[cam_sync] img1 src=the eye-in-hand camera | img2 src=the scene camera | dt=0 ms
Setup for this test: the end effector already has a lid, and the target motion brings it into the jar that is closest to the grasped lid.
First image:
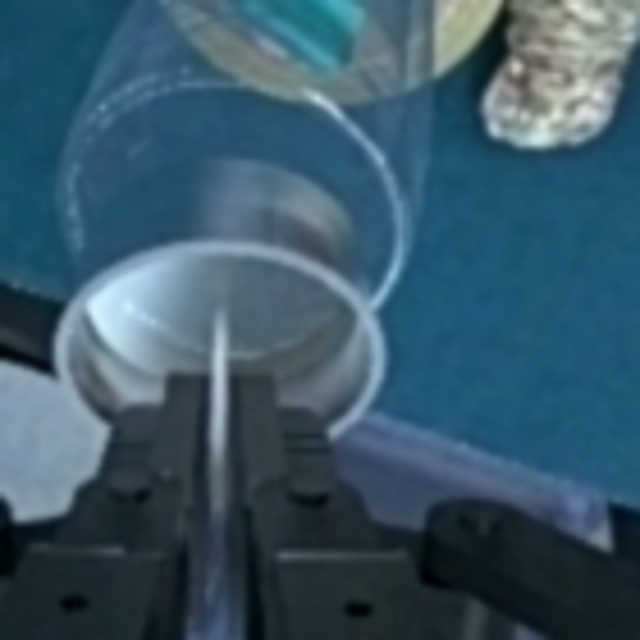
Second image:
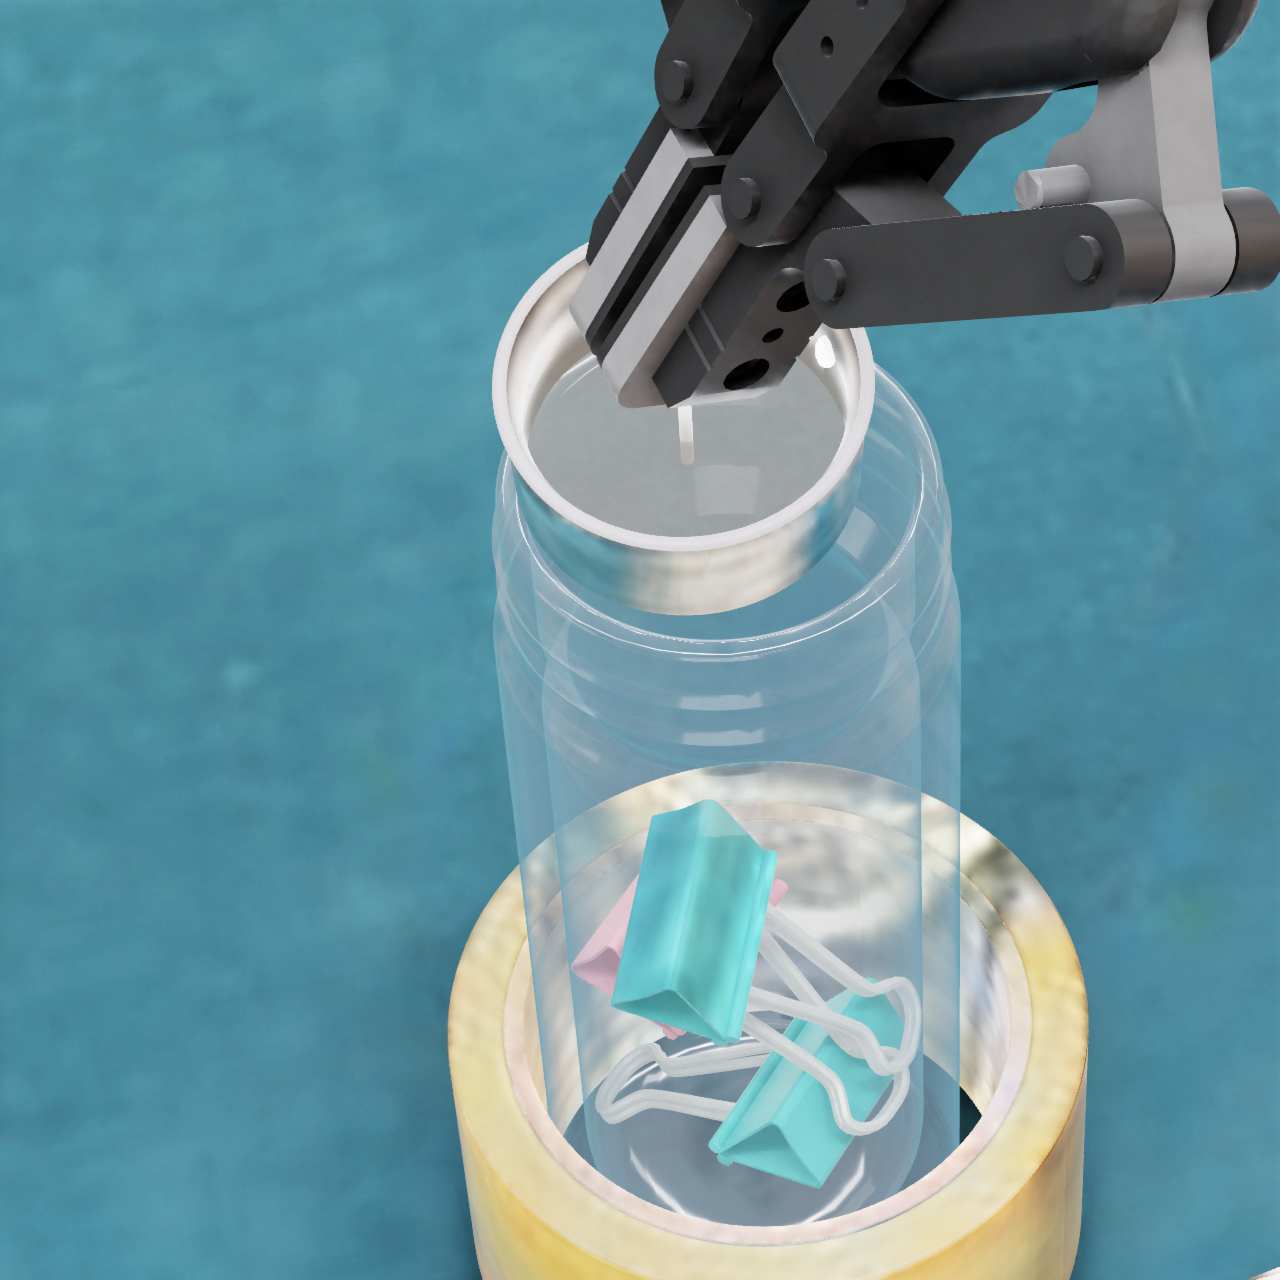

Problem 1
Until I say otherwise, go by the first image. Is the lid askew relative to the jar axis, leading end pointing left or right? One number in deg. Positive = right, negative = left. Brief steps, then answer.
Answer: Leading end at (221, 271)
30 mm back along its center line: (219, 409)
If it were straight, that would be at (184, 397)
The difference has a component of 36.8 px right
At about 6.79 px/mm, that's 36.8 / 6.79 = 5.4 mm
Its tail end leans asin(5.4 / 30) = 10° that way, so its leading end points left
=> -10
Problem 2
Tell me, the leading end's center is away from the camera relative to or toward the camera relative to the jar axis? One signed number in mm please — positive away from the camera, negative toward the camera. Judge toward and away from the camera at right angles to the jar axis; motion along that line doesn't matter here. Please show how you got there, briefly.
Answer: The first image: leading end at (221, 271), jar at (229, 228)
The second image: leading end at (687, 461), jar at (718, 481)
Let g be the gap along the axis, d the offset away from the first image's camera, and s the offset to the right in the first image
s ≈ 0.7 mm
In the first image it looks 7.2 mm out along the axis: 0.61 g + 0.79 d = 7.2
In the second image it looks -4.0 mm across the axis (right is positive): -0.98 d + 0.19 s = -4.0
Solving: g = 6.3 mm, d = 4.2 mm
=> +4.2
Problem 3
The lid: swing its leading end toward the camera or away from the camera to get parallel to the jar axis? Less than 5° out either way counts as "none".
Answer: none
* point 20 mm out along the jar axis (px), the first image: (207, 304)
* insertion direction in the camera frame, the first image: [0.21, -0.68, 0.70]
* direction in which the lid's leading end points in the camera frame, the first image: [0.04, -0.74, 0.67]
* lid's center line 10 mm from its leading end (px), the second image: (685, 424)
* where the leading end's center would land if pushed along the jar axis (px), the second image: (689, 491)
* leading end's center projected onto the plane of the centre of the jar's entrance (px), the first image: (227, 248)
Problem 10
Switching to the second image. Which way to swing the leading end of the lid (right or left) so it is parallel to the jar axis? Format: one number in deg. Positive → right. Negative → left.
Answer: 0
